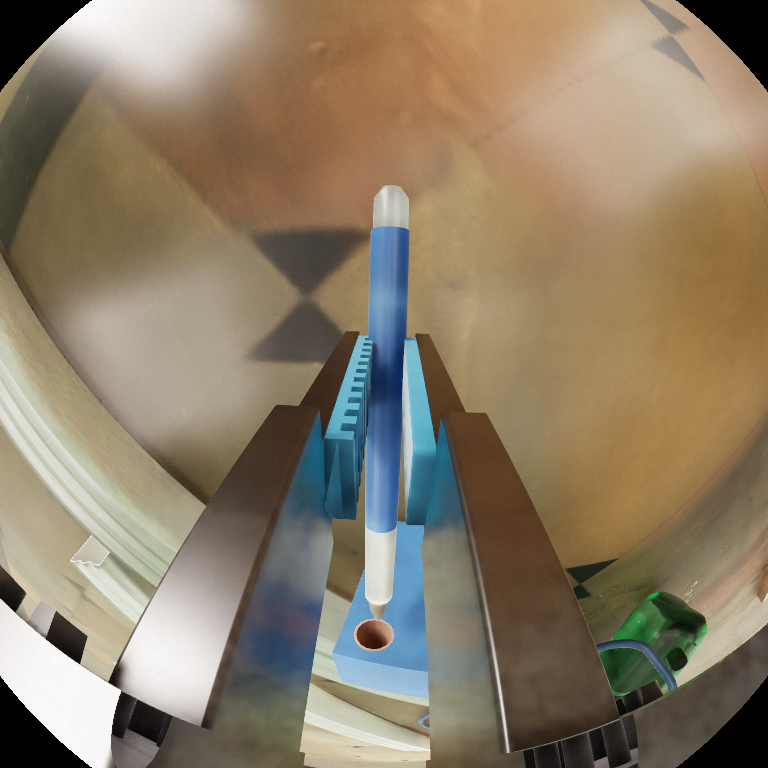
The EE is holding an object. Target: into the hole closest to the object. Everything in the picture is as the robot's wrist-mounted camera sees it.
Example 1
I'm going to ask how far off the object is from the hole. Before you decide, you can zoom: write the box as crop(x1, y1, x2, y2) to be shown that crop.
crop(320, 570, 420, 670)
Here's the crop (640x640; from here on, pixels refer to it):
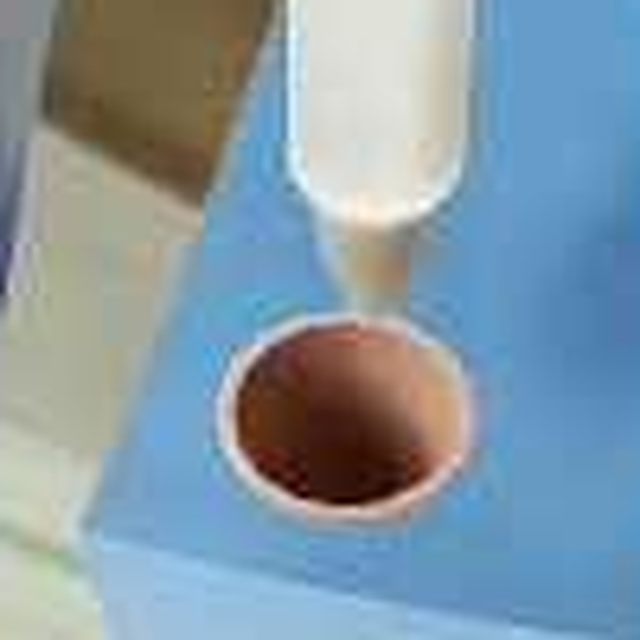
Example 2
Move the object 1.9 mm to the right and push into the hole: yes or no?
No. That move goes the wrong way. Swing the object's back end 3 degrees to the left and 8 degrees toward the viewer, pivoting on its leading end. Shift the object 1.9 mm to the left. Then guide it straight in.
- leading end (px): (370, 321)
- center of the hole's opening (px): (345, 412)
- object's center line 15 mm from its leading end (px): (374, 179)
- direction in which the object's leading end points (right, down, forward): [-0.03, 0.97, 0.22]
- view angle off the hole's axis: 26 degrees
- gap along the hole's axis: 13.8 mm
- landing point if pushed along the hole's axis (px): (374, 411)
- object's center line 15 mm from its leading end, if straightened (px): (364, 206)
